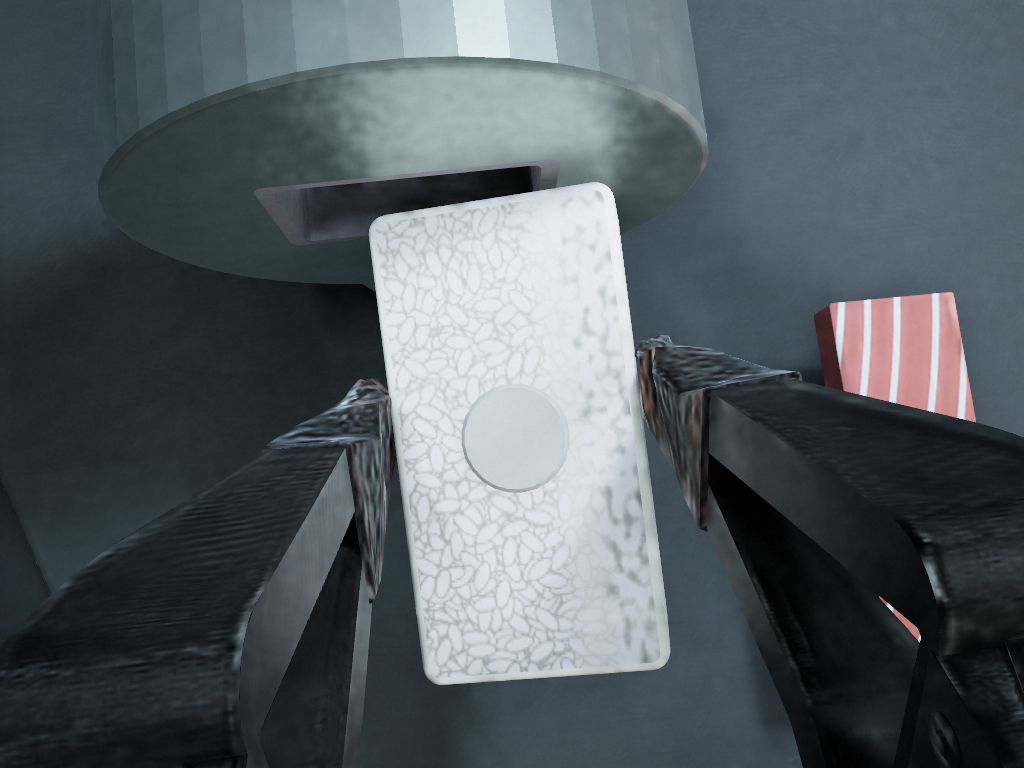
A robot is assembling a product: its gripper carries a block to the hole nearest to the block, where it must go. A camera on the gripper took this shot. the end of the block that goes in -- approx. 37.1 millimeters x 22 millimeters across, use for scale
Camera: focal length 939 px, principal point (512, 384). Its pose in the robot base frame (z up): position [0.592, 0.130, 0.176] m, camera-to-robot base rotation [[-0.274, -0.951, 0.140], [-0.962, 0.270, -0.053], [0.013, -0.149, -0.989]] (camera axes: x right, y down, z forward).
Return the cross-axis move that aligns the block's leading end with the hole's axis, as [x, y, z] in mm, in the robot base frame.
[2.2, 12.6, -0.3]

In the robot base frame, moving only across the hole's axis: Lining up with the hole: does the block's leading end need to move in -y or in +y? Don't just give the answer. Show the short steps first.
Move right ≈ -12.8 mm, along [-0.17, -0.99, -0.01]
Move away from the camera ≈ 0.5 mm, along [0.00, 0.01, -1.00]
y: -12.8 × -0.99 + 0.5 × 0.01 = 12.7 mm
Final answer: +y

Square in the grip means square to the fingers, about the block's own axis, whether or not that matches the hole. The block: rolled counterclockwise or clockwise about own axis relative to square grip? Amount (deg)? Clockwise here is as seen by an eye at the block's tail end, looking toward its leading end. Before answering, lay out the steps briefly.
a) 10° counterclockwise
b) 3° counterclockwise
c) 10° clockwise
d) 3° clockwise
Across its leading end, its midline runs from (386, 227) to (611, 192)
Square in the fingers, that would run from (382, 224) to (610, 196)
So it's rolled about 10° counterclockwise
Final answer: a

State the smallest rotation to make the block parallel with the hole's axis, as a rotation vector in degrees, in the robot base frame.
[1, 8, -1]

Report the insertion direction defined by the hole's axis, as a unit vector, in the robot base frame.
[0.99, -0.17, 0.00]

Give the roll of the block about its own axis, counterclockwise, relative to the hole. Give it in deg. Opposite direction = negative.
10

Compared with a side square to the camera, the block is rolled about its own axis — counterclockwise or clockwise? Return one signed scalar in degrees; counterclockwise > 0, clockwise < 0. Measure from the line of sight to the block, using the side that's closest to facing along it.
8

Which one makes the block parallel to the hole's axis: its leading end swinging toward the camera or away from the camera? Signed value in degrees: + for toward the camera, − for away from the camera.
-8

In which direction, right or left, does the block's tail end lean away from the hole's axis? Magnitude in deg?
1° right

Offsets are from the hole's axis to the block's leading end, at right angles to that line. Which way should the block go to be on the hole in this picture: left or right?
left

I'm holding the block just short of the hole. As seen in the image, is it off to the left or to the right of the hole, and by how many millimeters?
To the right, 12.8 mm

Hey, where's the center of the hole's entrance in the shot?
(415, 206)

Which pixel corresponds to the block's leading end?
(497, 210)

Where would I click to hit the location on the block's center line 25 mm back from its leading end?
(517, 367)

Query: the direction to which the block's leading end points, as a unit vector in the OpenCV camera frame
[-0.13, -0.99, 0.01]

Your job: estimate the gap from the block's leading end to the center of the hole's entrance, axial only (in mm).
2.2

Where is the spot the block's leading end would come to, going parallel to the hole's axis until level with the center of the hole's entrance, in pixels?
(495, 197)

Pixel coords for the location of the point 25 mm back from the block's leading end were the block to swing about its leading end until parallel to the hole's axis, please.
(514, 365)

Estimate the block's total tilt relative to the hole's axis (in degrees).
8
